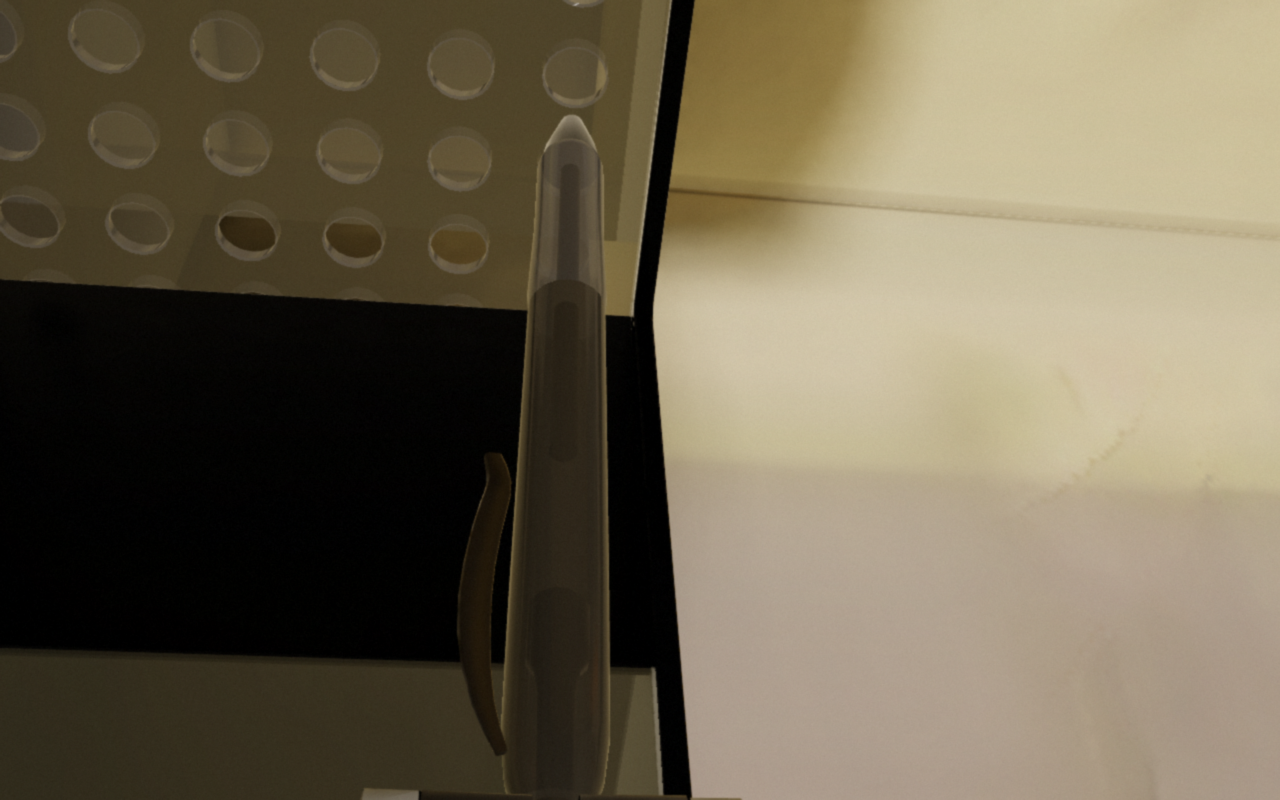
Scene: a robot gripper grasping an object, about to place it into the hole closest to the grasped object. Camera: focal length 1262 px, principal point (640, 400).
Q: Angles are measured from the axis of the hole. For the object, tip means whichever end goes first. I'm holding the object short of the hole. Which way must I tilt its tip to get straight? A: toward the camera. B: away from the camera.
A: A

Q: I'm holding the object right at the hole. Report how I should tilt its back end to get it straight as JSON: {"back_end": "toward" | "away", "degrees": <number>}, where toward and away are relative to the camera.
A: {"back_end": "away", "degrees": 2}
